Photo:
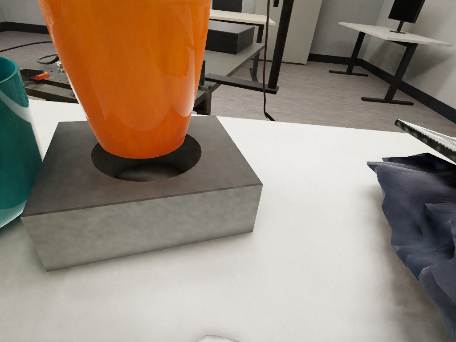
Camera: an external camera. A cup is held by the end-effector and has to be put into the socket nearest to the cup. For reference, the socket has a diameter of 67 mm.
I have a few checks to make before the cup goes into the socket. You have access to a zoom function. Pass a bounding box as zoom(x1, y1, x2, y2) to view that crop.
zoom(0, 0, 280, 280)
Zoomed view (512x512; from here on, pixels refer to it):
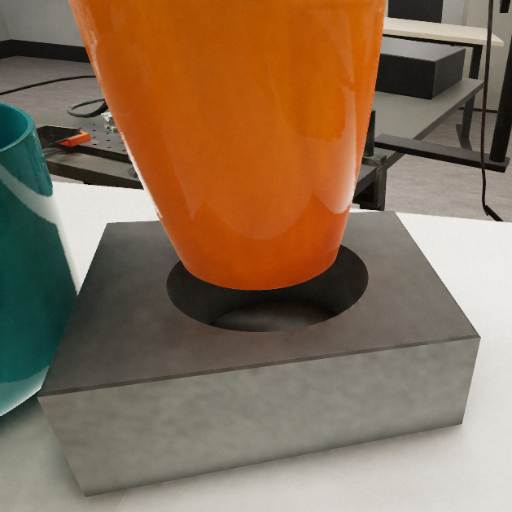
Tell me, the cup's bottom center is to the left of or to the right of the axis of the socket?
left
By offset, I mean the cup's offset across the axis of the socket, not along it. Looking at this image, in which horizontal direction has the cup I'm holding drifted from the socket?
To the left.
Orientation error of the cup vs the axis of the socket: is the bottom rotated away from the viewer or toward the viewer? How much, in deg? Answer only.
0°
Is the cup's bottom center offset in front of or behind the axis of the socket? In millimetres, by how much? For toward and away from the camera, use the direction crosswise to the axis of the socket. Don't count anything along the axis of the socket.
behind, 4.4 mm
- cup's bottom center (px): (262, 252)
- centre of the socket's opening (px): (272, 273)
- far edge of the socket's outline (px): (268, 231)
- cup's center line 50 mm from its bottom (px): (248, 99)
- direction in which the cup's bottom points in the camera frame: [-0.09, 0.82, 0.56]
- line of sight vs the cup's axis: 62°
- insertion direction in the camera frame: [-0.10, 0.82, 0.57]
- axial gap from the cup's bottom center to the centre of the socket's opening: 6.1 mm
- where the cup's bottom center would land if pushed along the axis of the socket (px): (264, 267)
